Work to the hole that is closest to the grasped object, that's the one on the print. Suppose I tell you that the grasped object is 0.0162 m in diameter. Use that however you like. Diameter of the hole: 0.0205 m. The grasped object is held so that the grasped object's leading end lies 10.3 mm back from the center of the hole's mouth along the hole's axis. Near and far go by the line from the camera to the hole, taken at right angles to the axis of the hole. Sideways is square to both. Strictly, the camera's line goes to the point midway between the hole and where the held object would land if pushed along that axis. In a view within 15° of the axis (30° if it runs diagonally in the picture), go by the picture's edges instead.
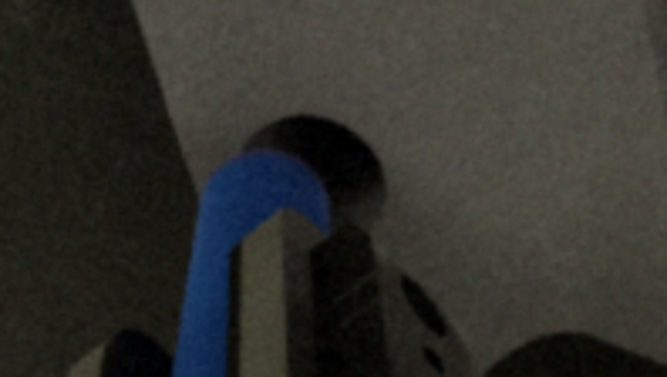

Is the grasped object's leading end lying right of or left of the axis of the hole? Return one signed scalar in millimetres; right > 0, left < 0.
-3.9

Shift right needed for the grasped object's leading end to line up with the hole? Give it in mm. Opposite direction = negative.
3.9

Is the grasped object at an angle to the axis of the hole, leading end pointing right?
no

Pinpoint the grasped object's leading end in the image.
[264, 205]

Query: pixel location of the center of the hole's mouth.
[309, 187]

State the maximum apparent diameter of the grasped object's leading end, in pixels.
128 px

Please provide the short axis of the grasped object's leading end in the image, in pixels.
113 px

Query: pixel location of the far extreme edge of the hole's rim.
[276, 245]

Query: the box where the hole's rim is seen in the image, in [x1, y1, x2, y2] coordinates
[235, 115, 386, 255]

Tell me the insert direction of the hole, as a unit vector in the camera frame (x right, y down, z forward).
[0.27, -0.45, 0.85]

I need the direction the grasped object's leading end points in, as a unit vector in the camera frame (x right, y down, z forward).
[0.05, -0.48, 0.87]

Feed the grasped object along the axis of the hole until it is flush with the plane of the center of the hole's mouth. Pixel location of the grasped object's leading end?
[283, 171]
